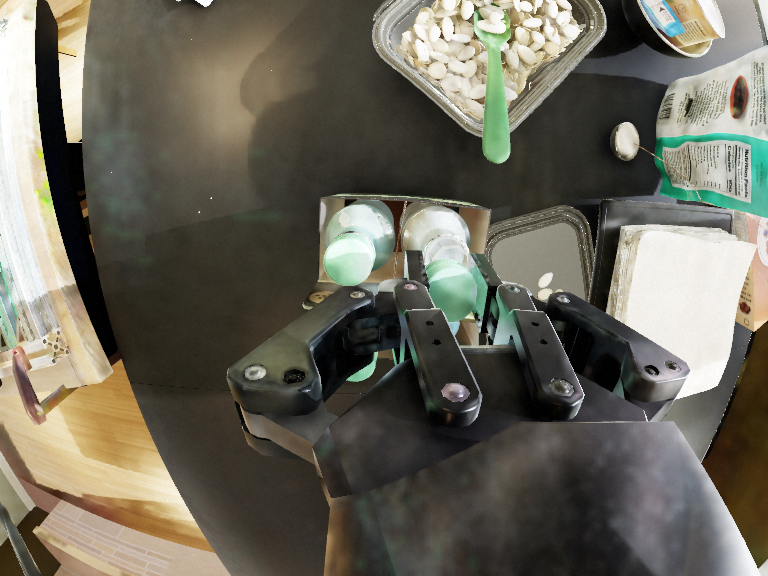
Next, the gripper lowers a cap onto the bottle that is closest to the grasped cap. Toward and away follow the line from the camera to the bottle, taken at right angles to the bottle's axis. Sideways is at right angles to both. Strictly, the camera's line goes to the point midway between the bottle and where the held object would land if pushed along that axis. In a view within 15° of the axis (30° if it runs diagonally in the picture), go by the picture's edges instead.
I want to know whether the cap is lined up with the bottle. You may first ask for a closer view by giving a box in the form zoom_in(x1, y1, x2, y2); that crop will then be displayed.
zoom_in(360, 220, 480, 340)
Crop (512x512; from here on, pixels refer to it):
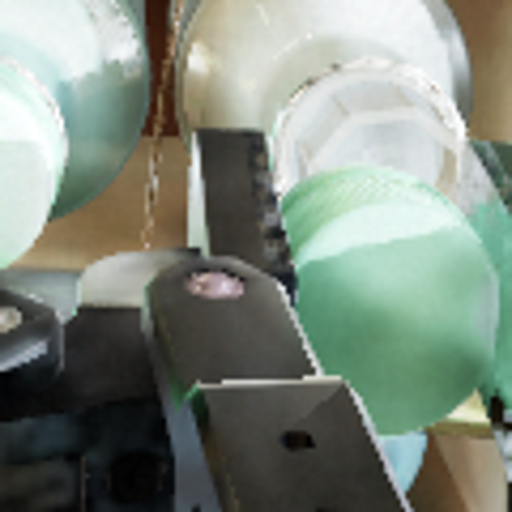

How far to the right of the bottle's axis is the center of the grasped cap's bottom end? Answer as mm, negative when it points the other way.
-8.0

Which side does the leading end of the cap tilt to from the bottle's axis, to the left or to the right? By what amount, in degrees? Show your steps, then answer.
Leading end at [356, 273]
10 mm back along its center line: [371, 299]
If it were straight, that would be at [369, 301]
The difference has a component of 3.1 px to the right
At about 9.58 px/mm, that's 3.1 / 9.58 = 0.3 mm
Its back end leans asin(0.3 / 10) = 2° that way, so its leading end points to the left
So: 2° left

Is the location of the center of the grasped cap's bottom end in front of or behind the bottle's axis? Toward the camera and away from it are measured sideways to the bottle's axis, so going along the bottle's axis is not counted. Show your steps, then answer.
Leading end at [356, 273], bottle at [390, 189]
Gap along the axis ≈ 16.2 mm
Pushed straight on, it lands at [338, 234]
Its miss has a component of 14.2 px away from the viewer
Scale that way ≈ 8.0 px/mm
Offset = 14.2 / 8.0 = 1.8 mm
So: behind

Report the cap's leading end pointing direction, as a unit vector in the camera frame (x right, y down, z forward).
[0.00, -0.28, 0.96]

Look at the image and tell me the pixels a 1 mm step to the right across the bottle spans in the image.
8.3
